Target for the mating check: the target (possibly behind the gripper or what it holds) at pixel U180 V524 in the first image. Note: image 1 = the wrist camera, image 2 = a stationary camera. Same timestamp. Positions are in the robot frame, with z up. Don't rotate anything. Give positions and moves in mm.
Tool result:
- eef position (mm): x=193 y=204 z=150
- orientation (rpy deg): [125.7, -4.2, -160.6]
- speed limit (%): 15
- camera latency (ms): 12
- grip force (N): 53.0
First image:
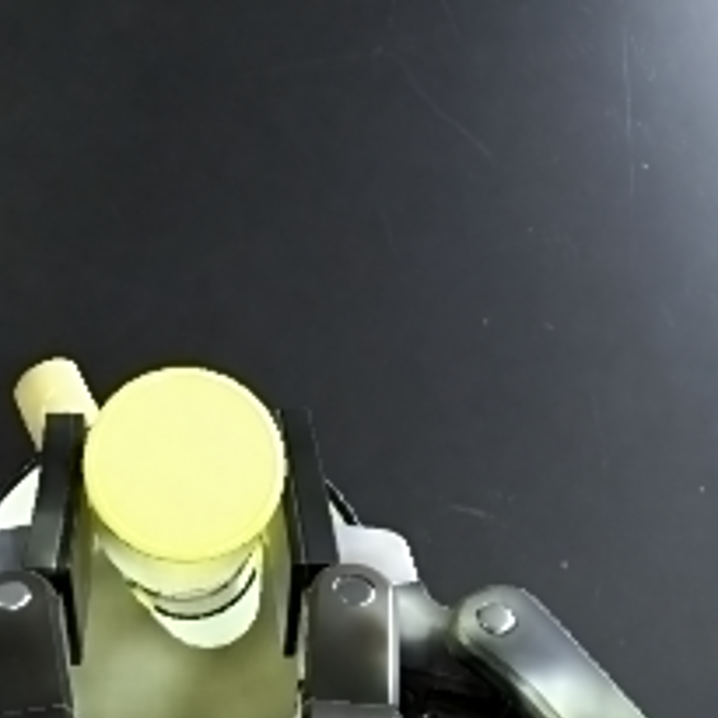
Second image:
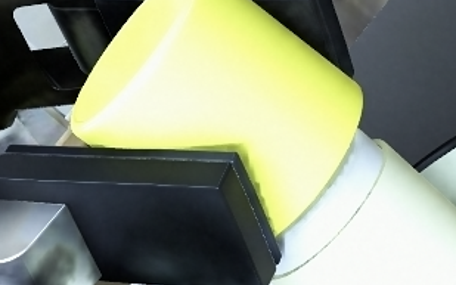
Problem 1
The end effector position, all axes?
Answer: x=193 y=204 z=150
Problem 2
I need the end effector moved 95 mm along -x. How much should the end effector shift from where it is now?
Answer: x=-95 y=0 z=0
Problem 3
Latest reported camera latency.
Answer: 12 ms
